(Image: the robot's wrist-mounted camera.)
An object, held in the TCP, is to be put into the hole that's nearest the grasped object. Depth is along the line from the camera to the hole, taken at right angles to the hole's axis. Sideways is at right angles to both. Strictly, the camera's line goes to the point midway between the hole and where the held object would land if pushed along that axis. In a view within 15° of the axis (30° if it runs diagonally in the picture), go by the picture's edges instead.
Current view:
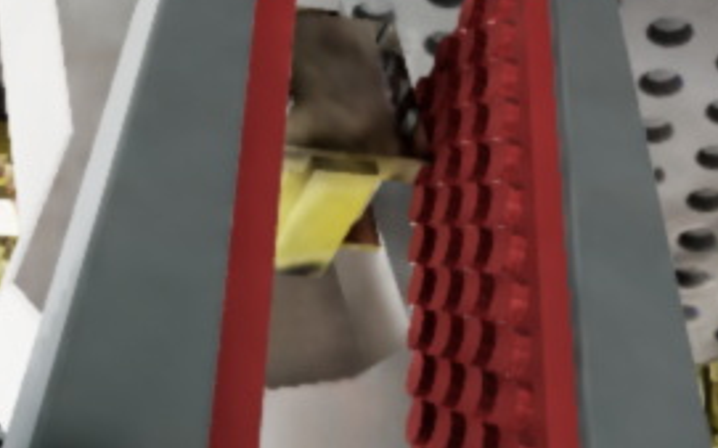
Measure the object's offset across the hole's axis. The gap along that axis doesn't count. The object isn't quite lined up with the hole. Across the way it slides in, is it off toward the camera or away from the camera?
away

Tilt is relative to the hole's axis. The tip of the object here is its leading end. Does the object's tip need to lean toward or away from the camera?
It needs to lean away from the camera.

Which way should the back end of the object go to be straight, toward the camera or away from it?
Toward the camera, by 8°.

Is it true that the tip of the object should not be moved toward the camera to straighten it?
Yes

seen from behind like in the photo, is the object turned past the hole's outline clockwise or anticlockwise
clockwise

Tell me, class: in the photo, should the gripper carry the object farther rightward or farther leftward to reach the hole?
It should carry it farther rightward.

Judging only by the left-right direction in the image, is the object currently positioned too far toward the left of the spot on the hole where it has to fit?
Yes

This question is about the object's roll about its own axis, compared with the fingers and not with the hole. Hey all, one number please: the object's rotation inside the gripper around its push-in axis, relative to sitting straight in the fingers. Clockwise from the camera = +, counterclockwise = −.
-13°
